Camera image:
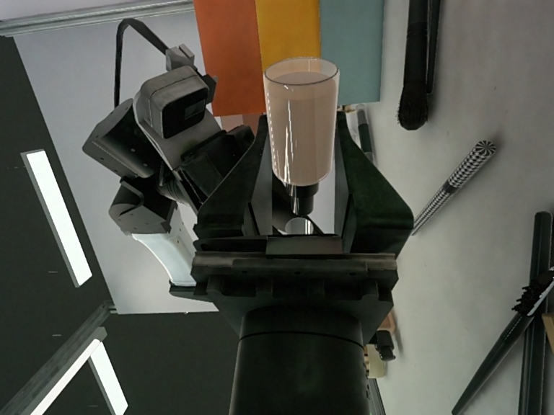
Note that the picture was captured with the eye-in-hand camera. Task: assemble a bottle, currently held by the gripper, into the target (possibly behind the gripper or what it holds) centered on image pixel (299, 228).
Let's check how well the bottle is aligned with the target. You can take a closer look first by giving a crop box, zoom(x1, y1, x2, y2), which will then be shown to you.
zoom(240, 120, 390, 270)
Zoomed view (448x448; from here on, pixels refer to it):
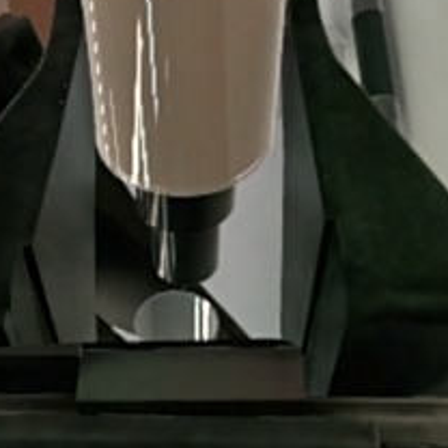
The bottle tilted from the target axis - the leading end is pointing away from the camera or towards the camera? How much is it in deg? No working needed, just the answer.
Towards, 1.1°
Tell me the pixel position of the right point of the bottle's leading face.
[219, 263]
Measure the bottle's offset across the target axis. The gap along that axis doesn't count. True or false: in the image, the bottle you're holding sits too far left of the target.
False
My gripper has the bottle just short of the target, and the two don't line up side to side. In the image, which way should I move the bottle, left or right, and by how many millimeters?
Left, 3 mm
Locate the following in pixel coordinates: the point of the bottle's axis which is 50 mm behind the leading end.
[184, 92]
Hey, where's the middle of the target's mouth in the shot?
[176, 322]
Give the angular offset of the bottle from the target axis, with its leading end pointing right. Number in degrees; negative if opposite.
0.6
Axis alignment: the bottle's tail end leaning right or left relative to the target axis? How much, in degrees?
Left, 0.6°
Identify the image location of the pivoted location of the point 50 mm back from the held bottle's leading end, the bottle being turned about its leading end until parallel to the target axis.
[186, 95]
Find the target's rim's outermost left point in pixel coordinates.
[136, 322]
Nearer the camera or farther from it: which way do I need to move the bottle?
Farther from it.
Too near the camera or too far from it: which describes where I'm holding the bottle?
Too near the camera.
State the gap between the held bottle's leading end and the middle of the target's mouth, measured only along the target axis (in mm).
25 mm
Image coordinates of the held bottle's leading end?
[186, 264]
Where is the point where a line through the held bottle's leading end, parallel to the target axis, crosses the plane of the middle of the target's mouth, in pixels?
[186, 329]
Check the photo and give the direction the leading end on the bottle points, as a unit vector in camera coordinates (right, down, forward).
[0.07, 0.70, 0.71]
